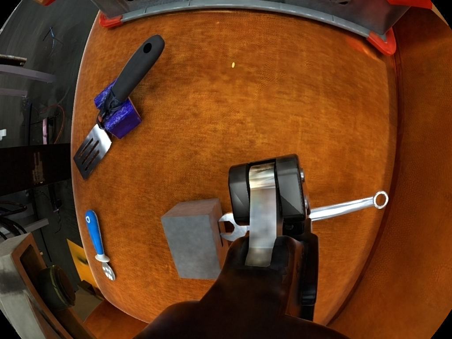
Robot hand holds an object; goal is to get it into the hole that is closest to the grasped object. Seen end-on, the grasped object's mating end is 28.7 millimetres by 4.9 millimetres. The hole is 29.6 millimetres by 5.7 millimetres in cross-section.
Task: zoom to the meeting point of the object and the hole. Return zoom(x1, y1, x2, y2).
zoom(180, 180, 280, 280)
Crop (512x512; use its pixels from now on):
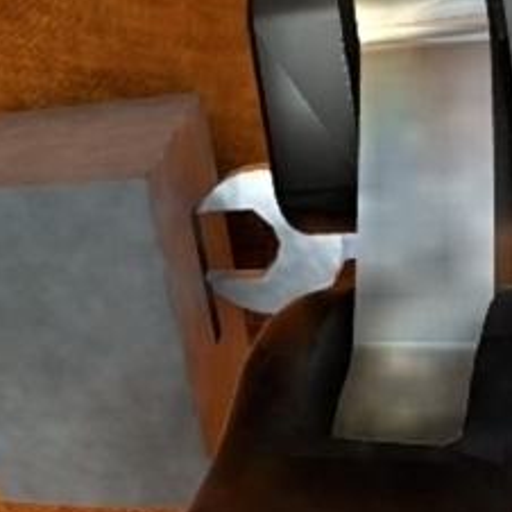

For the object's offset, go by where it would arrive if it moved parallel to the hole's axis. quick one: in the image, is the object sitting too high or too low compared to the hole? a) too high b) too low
a

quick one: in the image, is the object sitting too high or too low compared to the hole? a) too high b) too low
a

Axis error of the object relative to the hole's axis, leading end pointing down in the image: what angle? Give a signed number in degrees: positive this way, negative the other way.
1

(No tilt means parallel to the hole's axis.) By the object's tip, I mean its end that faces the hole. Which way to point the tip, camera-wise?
Toward the camera.

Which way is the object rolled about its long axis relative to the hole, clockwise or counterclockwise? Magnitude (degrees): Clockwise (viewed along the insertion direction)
9° clockwise

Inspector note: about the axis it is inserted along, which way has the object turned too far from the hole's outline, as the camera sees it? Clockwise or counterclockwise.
clockwise

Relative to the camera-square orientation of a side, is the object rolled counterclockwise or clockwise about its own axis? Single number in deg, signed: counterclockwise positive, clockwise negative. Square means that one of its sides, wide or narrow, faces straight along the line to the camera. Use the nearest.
17

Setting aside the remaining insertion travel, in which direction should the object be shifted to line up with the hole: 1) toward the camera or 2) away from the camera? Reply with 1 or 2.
2

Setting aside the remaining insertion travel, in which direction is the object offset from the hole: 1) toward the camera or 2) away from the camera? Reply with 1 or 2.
1
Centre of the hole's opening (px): (206, 276)
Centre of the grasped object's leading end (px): (202, 245)
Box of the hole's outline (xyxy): [190, 202, 221, 348]
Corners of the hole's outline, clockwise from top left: (196, 202), (221, 333), (216, 348), (190, 214)
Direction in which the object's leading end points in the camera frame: [-0.95, 0.18, 0.26]

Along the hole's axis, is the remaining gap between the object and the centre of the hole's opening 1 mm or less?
Yes
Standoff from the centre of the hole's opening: 0.7 mm
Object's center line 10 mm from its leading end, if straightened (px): (253, 241)
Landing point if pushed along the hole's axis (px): (198, 245)
